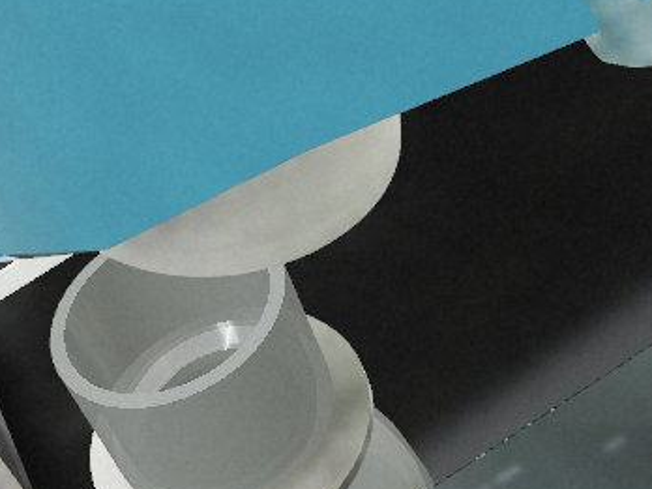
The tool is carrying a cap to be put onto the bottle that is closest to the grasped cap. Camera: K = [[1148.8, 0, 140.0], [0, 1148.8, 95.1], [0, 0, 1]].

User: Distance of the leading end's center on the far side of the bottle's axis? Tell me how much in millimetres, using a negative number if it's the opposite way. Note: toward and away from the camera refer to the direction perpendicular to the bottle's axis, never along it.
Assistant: -12
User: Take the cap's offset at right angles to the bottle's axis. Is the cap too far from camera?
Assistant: No
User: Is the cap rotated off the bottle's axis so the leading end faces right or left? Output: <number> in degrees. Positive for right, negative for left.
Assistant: -10
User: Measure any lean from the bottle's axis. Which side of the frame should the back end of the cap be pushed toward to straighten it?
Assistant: Left
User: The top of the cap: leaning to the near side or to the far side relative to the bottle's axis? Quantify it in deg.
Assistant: near side, 8 degrees
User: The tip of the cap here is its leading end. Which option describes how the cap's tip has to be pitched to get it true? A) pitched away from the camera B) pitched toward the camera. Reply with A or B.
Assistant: B
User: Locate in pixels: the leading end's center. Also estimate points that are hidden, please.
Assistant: [219, 140]
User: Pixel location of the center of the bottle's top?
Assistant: [164, 304]
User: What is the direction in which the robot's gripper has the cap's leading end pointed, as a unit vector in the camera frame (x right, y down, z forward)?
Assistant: [0.16, 0.76, 0.63]
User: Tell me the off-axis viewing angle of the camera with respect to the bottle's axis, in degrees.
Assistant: 48 degrees
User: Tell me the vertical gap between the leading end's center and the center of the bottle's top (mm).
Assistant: 30 mm
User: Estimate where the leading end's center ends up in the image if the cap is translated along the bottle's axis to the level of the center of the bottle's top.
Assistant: [293, 310]
